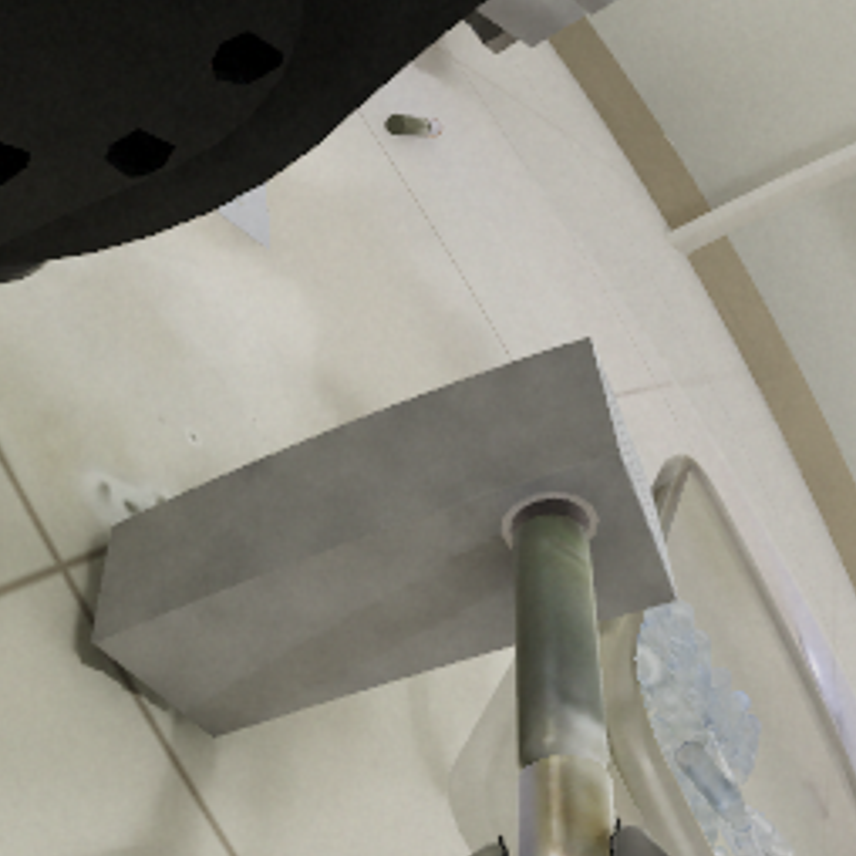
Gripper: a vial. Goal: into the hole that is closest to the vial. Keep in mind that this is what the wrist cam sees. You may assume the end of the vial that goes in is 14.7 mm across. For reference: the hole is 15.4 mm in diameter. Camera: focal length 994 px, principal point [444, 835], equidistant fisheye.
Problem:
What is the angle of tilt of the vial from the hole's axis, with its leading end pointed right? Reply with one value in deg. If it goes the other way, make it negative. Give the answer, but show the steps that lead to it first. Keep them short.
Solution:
Leading end at [550, 539]
50 mm back along its center line: [562, 751]
If it were straight, that would be at [584, 765]
The difference has a component of 19.6 px left
At about 6.15 px/mm, that's 19.6 / 6.15 = 3.2 mm
Its tail end leans asin(3.2 / 50) = 4° that way, so its leading end points right
Answer: 4
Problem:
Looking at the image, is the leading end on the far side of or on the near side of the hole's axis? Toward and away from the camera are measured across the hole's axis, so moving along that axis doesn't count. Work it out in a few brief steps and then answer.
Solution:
Leading end at [550, 539], hole at [549, 526]
Gap along the axis ≈ 1.3 mm
Pushed straight in, it lands at [549, 534]
Its miss has a component of 8.1 px to the far side
Scale that way ≈ 3.48 px/mm
Offset = 8.1 / 3.48 = 2.3 mm
Answer: far side
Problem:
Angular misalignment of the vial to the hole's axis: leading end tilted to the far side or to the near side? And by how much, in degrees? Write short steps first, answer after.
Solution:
Leading end at [550, 539]
50 mm back along its center line: [562, 751]
If it were straight, that would be at [584, 765]
The difference has a component of 15.3 px to the near side
At about 3.0 px/mm, that's 15.3 / 3.0 = 5.1 mm
Its tail end leans asin(5.1 / 50) = 6° that way, so its leading end points to the far side
Answer: 6° to the far side
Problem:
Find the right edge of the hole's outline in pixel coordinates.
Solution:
[589, 520]
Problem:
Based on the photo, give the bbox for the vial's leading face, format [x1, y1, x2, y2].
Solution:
[512, 511, 587, 566]
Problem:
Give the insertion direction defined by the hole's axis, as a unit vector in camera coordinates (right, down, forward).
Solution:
[-0.06, -0.90, 0.43]
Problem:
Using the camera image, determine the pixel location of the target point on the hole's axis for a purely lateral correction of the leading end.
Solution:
[550, 531]
